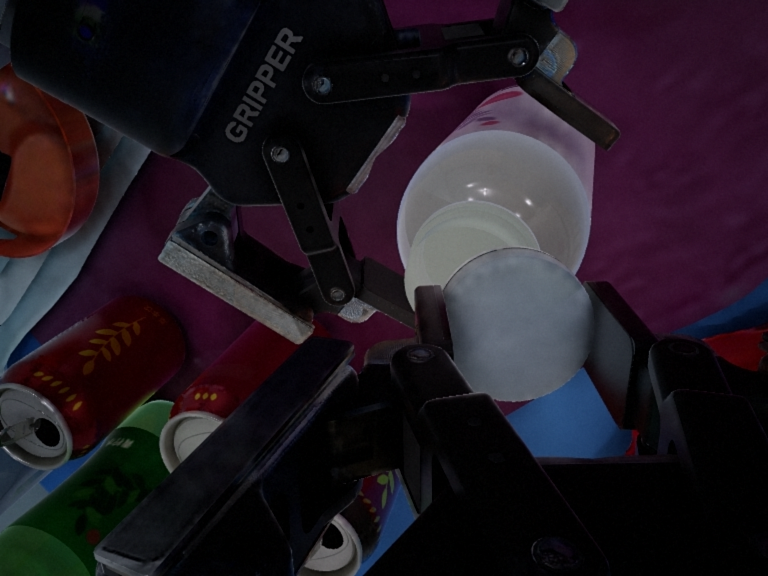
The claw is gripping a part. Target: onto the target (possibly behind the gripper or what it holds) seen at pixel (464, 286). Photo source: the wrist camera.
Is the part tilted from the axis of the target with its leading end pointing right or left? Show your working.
Leading end at (509, 317)
10 mm back along its center line: (515, 331)
If it were straight, that would be at (505, 334)
The difference has a component of 8.3 px right
At about 4.07 px/mm, that's 8.3 / 4.07 = 2.0 mm
Its tail end leans asin(2.0 / 10) = 12° that way, so its leading end points left
Final answer: Left

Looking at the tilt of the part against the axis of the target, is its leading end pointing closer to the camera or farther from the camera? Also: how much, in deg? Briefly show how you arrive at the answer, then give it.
Leading end at (509, 317)
10 mm back along its center line: (515, 331)
If it were straight, that would be at (505, 334)
The difference has a component of 6.2 px closer to the camera
At about 3.51 px/mm, that's 6.2 / 3.51 = 1.8 mm
Its tail end leans asin(1.8 / 10) = 10° that way, so its leading end points farther from the camera
Final answer: Farther, 10 deg

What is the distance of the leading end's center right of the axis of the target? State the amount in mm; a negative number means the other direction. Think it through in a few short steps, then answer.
Leading end at (509, 317), target at (464, 286)
Gap along the axis ≈ 9.2 mm
Pushed straight on, it lands at (513, 302)
Its miss has a component of 51.1 px right
Scale that way ≈ 3.63 px/mm
Offset = 51.1 / 3.63 = 14.1 mm
Final answer: 14.1

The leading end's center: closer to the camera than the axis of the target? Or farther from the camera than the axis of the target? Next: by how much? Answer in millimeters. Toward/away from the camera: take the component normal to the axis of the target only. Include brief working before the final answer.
Leading end at (509, 317), target at (464, 286)
Gap along the axis ≈ 9.2 mm
Pushed straight on, it lands at (513, 302)
Its miss has a component of 0.8 px farther from the camera
Scale that way ≈ 3.23 px/mm
Offset = 0.8 / 3.23 = 0.2 mm
Final answer: Farther, 0.2 mm
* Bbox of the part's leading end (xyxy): [435, 245, 585, 384]
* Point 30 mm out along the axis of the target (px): (443, 336)
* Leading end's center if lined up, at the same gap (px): (459, 300)
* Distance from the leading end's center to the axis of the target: 14.1 mm
